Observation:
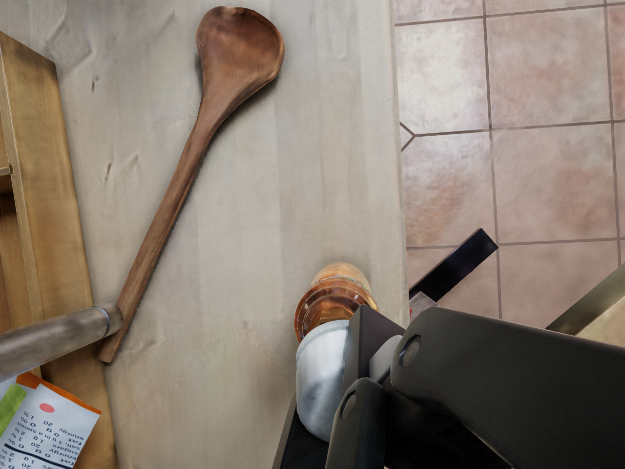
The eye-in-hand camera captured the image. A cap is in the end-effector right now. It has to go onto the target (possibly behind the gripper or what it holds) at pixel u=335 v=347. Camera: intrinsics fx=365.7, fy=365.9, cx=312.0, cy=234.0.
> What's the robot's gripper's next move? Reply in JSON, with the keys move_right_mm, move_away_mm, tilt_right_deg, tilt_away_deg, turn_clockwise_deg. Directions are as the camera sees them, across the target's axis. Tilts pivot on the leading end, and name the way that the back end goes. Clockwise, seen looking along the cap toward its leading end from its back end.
{"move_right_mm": -2.6, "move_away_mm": 3.9, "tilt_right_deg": -5, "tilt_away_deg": -21, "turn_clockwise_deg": 0}
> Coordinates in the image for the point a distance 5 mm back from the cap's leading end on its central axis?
[344, 369]
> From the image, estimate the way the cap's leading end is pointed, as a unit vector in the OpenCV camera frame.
[0.00, -0.36, 0.93]
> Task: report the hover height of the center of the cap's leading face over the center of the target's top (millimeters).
24 mm
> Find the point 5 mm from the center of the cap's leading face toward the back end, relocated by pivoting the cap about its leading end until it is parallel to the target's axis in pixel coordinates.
[342, 364]
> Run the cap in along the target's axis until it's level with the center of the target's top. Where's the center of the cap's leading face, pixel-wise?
[342, 337]
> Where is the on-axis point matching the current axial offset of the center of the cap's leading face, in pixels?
[334, 370]
